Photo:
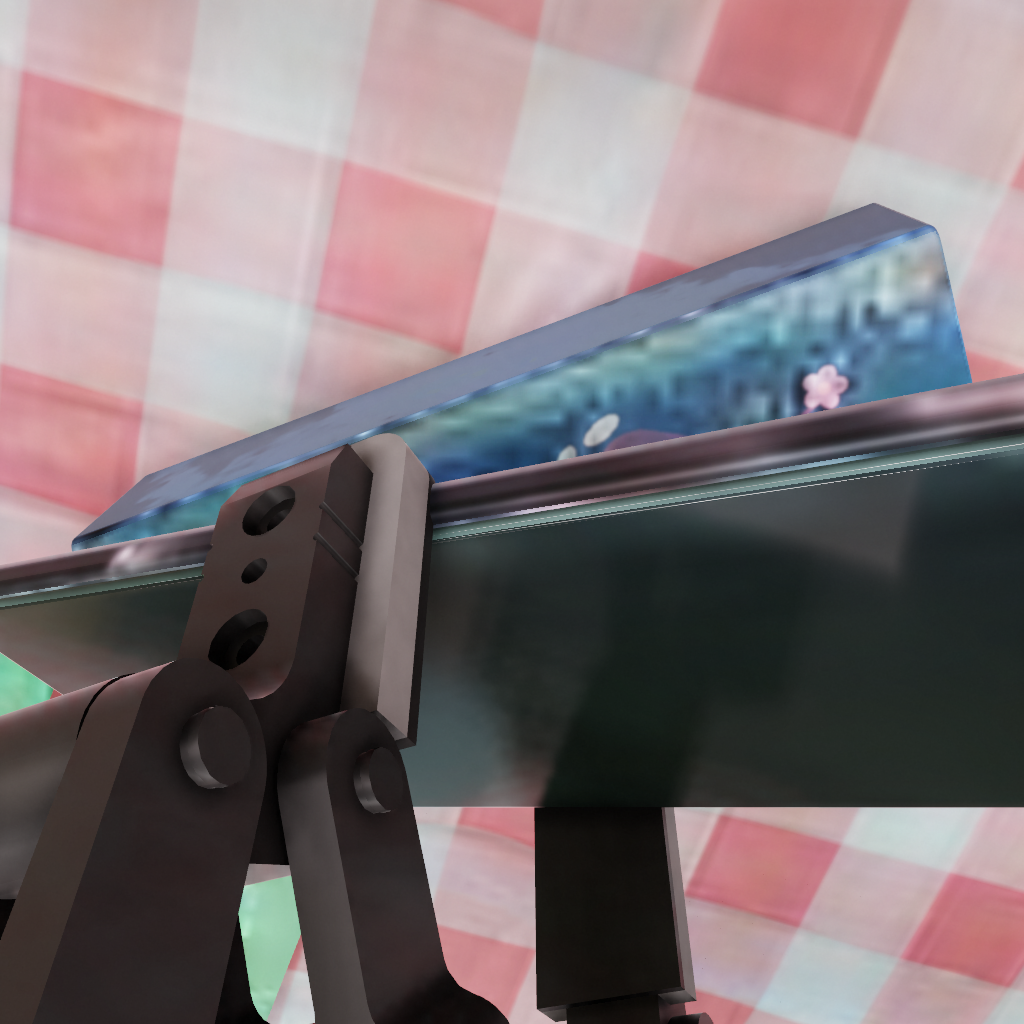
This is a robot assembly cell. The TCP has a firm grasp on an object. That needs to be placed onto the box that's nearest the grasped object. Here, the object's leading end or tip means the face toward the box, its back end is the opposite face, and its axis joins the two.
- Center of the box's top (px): (521, 542)
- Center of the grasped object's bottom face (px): (504, 650)
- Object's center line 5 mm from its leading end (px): (497, 680)
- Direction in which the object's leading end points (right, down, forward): [0.20, -0.77, 0.60]
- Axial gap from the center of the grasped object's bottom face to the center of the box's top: 37.4 mm
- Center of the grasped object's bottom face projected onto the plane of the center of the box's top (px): (519, 541)
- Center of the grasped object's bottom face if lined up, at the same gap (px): (506, 651)

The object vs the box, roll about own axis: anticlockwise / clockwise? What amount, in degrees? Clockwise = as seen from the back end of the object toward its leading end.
1.5 deg anticlockwise

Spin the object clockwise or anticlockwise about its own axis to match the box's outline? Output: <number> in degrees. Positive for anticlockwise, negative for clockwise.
-1.5

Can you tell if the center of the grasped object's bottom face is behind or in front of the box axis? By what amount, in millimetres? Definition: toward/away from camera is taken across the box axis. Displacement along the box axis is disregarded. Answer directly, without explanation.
0.2 mm in front

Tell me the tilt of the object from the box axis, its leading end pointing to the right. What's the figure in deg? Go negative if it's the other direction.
4.6

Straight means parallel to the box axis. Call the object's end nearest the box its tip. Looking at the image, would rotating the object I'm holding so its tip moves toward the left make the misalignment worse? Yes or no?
No

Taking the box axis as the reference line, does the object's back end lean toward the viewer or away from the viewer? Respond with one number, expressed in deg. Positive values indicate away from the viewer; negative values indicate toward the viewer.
29.4
